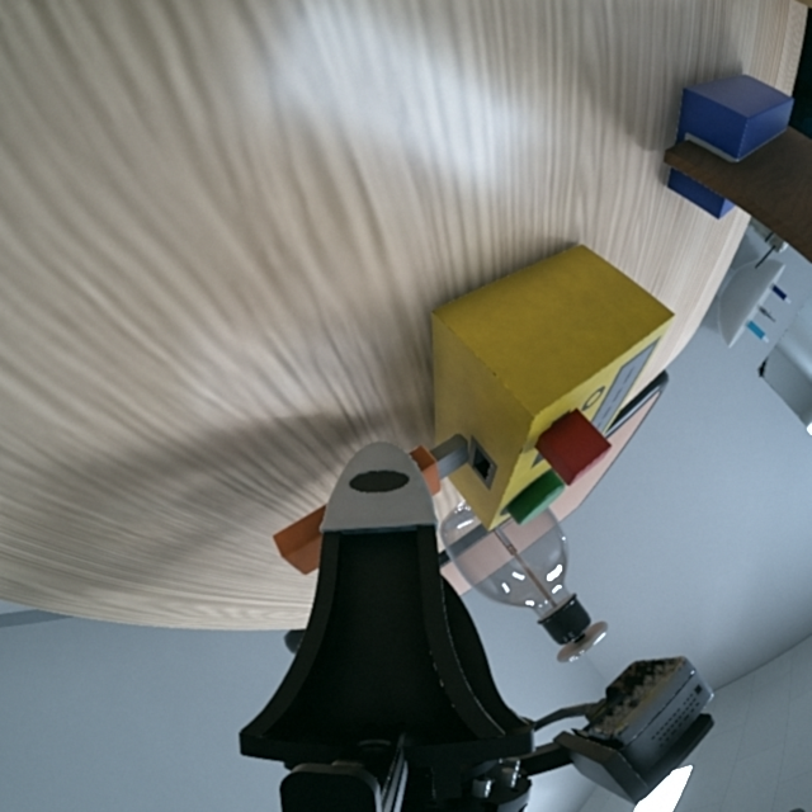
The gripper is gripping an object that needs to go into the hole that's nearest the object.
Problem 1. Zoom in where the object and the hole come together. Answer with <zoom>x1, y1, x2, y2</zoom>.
<zoom>380, 380, 510, 510</zoom>
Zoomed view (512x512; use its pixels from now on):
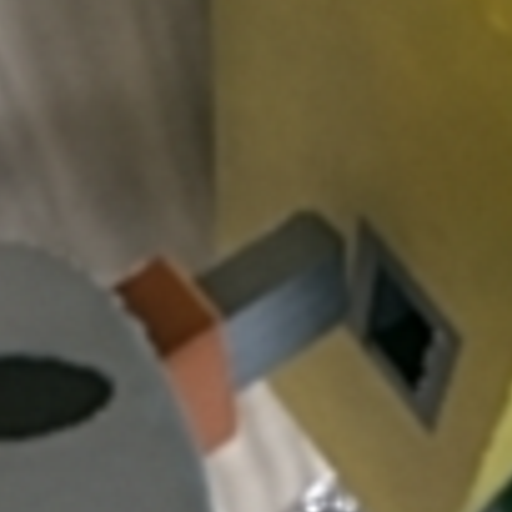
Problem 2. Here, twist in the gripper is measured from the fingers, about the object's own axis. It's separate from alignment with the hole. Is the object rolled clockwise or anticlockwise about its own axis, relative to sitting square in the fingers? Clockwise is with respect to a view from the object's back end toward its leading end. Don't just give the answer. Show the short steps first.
Across its leading end, its midline runs from (316, 239) to (354, 278)
Square in the fingers, that would run from (316, 237) to (354, 281)
So it's rolled about 10° anticlockwise
So: anticlockwise
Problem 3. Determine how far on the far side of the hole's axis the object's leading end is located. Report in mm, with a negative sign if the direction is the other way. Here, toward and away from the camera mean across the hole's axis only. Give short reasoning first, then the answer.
Leading end at (335, 259), hole at (398, 331)
Gap along the axis ≈ 3.3 mm
Pushed straight in, it lands at (364, 240)
Its miss has a component of 20.4 px nearer to the camera
Scale that way ≈ 3.55 px/mm
Offset = 20.4 / 3.55 = 5.7 mm
So: -5.7
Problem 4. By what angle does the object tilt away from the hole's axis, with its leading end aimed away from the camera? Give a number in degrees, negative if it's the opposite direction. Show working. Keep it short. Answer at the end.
Leading end at (335, 259)
10 mm back along its center line: (244, 319)
If it were straight, that would be at (242, 316)
The difference has a component of 0.5 px nearer to the camera
At about 2.8 px/mm, that's 0.5 / 2.8 = 0.2 mm
Its back end leans asin(0.2 / 10) = 1° that way, so its leading end points further from the camera
So: 1
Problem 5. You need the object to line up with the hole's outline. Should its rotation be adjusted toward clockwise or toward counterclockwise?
It should be adjusted toward clockwise.
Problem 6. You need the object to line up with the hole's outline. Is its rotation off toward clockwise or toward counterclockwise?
It's off toward counterclockwise.
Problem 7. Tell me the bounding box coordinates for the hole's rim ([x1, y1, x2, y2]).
[368, 265, 432, 392]
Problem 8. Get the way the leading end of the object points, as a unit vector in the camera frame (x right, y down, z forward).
[0.83, -0.49, 0.26]
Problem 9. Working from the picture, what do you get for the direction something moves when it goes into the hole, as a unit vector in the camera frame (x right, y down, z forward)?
[0.85, -0.48, 0.23]
